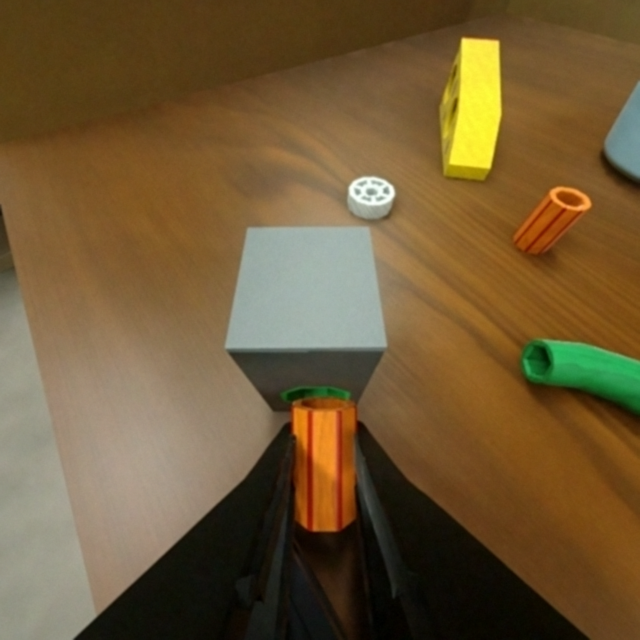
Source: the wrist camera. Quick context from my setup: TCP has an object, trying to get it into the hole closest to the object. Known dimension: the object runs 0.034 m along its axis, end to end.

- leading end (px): x=324, y=403
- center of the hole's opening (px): x=315, y=396
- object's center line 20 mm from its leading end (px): x=324, y=464
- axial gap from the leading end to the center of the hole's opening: 4.8 mm
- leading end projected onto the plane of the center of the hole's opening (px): x=323, y=389
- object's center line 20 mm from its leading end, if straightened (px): x=325, y=471

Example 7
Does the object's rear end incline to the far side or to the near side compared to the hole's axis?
far side

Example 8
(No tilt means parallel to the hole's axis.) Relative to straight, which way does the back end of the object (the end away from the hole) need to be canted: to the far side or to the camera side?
Camera side

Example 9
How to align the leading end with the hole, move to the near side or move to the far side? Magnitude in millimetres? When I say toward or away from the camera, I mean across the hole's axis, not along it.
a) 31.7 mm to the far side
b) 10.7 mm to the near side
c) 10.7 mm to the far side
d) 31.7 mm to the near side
c

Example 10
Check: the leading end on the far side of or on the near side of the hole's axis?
near side
